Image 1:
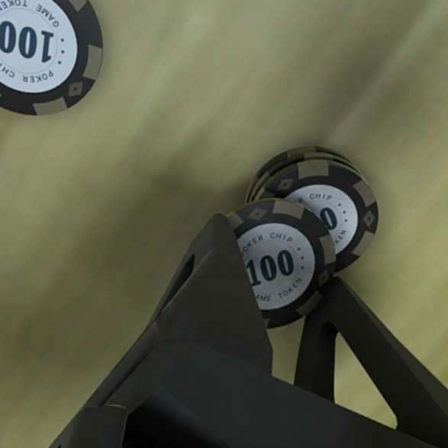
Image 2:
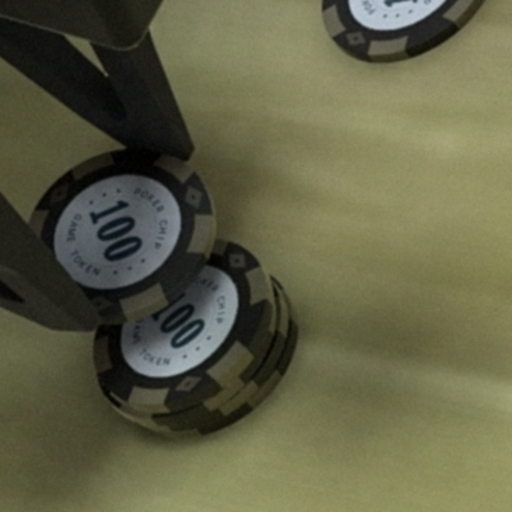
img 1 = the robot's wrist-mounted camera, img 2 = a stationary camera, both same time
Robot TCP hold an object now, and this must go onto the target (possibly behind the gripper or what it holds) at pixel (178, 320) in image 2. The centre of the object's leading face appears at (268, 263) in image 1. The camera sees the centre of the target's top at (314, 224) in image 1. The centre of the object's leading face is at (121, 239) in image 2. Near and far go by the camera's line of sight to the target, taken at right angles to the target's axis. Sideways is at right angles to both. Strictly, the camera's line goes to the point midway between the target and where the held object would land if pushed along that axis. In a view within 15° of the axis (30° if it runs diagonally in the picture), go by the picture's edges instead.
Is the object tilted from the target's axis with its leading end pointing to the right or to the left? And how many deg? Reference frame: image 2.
7° left

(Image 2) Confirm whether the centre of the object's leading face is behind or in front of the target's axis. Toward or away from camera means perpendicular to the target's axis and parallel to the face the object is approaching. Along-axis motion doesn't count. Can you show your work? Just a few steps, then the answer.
Image 2: leading end at (121, 239), target at (178, 320)
Image 1: leading end at (268, 263), target at (314, 224)
Let g be the gap along the axis, d the offset away from image 2's camera, and s the offset to the right in image 2
s ≈ 2.1 mm
In image 2 it looks 20.0 mm out along the axis: 0.72 g + 0.69 d = 20.0
In image 1 it looks -16.9 mm across the axis (right is positive): -0.99 d - 0.13 s = -16.9
Solving: g = 11.7 mm, d = 16.8 mm
=> Behind

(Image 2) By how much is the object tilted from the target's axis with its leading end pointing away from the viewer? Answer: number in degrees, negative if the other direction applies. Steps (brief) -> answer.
If it were straight, the object would be seen about 48° from end-on
It's seen about 37° from end-on
Its back end leans 48 - 37 = 11° toward the viewer, so its leading end points away from the viewer
=> 11
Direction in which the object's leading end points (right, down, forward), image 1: [-0.22, -0.36, 0.91]
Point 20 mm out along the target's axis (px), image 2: (130, 265)
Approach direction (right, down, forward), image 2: [0.49, 0.55, 0.68]
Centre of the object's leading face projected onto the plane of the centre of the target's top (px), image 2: (149, 271)
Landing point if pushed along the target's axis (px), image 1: (263, 244)
